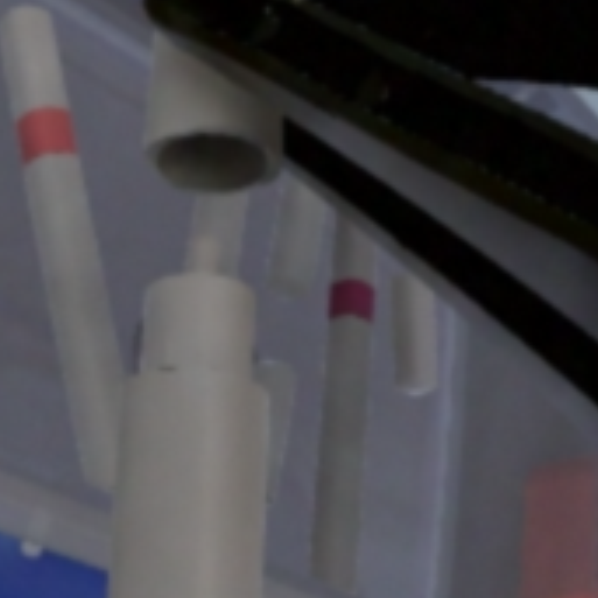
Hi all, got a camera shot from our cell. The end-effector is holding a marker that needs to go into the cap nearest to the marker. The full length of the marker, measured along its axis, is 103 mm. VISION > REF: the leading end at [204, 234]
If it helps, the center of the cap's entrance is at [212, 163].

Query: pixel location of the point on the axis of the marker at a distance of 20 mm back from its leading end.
[192, 435]
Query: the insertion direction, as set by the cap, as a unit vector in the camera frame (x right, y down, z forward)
[0.04, -0.98, 0.17]
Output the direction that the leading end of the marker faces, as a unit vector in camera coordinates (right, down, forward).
[0.04, -0.99, 0.12]
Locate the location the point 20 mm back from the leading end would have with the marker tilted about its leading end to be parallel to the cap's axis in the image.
[194, 431]
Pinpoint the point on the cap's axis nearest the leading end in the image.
[208, 233]
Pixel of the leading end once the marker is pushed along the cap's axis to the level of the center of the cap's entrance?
[207, 164]
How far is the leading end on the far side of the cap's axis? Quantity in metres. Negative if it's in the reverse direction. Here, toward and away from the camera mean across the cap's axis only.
0.000
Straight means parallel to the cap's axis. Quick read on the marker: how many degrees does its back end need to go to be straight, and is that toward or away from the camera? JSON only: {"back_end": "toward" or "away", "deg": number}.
{"back_end": "toward", "deg": 3}
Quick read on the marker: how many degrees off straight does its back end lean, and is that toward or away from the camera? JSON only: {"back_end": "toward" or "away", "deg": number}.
{"back_end": "away", "deg": 3}
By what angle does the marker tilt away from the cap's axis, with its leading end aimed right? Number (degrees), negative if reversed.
0
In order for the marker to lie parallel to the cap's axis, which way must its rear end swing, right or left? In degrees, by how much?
0°
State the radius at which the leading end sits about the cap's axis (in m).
0.001 m
